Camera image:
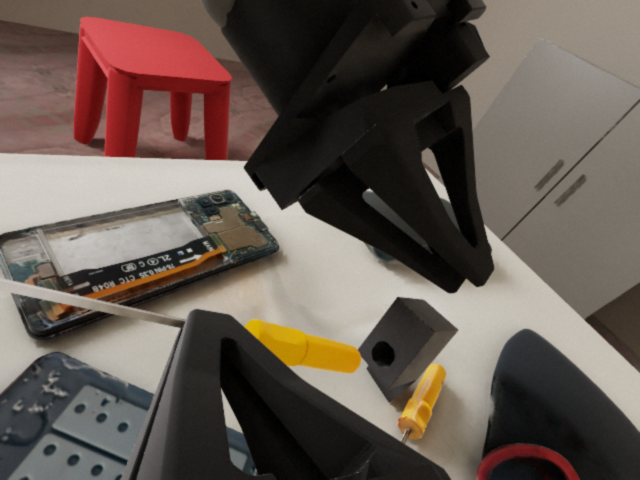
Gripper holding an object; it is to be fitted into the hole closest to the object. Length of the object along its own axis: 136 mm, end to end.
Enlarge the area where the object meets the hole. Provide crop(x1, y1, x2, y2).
crop(270, 270, 440, 440)
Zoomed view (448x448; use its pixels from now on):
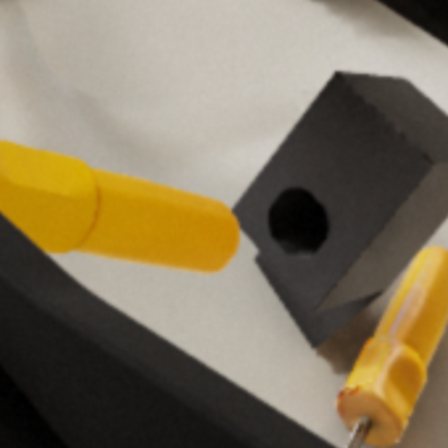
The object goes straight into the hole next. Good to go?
No. Swing the object's rear end 14 deg toward the bottom of the picture and 8 deg to the near side, pivoting on its leading end. Move the object 2.8 mm to the far side. Then slide it straight in.
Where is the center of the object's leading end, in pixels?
(220, 238)
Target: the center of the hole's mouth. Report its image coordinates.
(297, 222)
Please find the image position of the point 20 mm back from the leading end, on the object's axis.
(126, 218)
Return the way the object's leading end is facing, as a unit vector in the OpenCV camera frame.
[0.74, 0.35, 0.57]
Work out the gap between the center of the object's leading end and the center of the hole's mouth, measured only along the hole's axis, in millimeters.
30.7
